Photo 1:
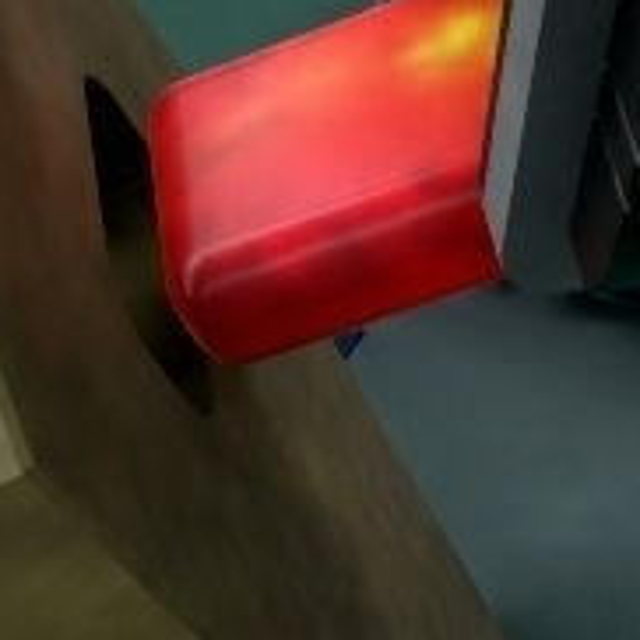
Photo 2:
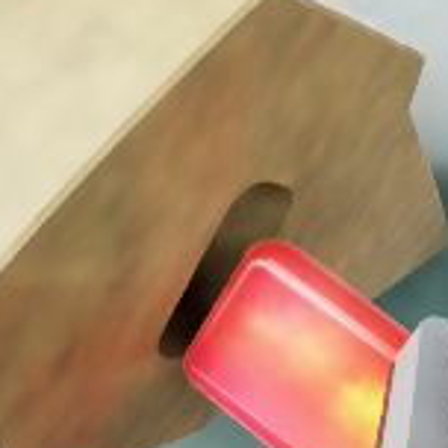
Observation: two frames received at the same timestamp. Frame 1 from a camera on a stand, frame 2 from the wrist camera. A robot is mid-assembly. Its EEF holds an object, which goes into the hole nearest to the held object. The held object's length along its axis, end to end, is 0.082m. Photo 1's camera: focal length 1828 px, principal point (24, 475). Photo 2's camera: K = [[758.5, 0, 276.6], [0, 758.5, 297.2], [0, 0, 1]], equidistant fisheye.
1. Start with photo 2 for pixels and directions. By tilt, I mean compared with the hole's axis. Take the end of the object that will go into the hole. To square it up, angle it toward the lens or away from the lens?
Away from the lens

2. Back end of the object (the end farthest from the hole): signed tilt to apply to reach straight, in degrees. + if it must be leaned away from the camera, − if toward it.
-7°

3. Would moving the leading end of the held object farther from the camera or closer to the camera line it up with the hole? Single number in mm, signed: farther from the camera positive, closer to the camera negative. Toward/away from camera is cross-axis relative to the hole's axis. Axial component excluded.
0.4

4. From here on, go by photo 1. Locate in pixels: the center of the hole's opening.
(147, 239)

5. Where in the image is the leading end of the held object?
(165, 234)

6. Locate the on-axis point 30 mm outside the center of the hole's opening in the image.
(512, 58)

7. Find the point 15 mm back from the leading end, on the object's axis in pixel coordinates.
(355, 165)

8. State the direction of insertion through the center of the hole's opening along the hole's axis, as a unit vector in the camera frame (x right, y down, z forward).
[-0.84, 0.38, 0.38]

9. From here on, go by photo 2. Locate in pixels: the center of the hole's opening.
(224, 275)

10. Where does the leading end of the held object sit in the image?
(221, 300)

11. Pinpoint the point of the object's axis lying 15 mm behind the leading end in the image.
(309, 371)

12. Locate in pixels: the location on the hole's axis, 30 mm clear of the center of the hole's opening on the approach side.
(394, 423)

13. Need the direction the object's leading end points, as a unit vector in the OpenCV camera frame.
[-0.77, -0.60, 0.23]

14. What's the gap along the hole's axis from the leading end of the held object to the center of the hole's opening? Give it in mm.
2.2 mm

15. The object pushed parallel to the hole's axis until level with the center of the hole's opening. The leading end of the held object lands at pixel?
(209, 290)

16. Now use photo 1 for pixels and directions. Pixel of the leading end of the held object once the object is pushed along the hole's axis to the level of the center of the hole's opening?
(139, 247)
